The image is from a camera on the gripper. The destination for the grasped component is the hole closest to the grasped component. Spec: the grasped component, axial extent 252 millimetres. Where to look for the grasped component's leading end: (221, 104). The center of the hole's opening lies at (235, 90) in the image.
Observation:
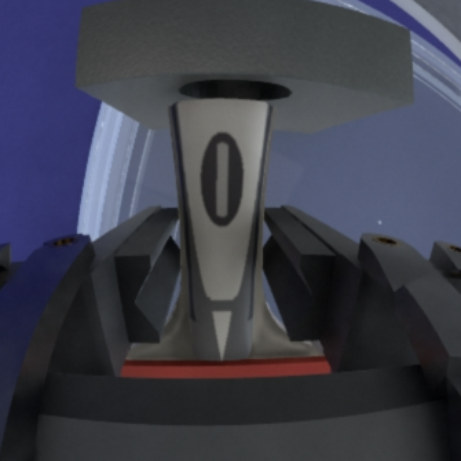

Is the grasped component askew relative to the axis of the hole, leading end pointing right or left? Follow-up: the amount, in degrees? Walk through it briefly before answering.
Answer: Leading end at (221, 104)
50 mm back along its center line: (221, 245)
If it were straight, that would be at (220, 247)
The difference has a component of 0.6 px right
At about 2.81 px/mm, that's 0.6 / 2.81 = 0.2 mm
Its rear end leans asin(0.2 / 50) = 0° that way
So: 0 deg
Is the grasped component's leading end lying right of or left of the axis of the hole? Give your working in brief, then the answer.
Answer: Leading end at (221, 104), hole at (235, 90)
Gap along the axis ≈ 4.4 mm
Pushed straight in, it lands at (222, 92)
Its miss has a component of 13.4 px left
Scale that way ≈ 3.12 px/mm
Offset = 13.4 / 3.12 = 4.3 mm
So: Left
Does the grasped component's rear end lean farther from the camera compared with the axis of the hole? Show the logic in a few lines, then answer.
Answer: If it were straight, the grasped component would be seen about 77° from end-on
It's seen about 80° from end-on
Its rear end leans 80 - 77 = 3° farther from the camera, so its leading end points closer to the camera
So: Yes
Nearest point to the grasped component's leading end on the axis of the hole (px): (235, 103)
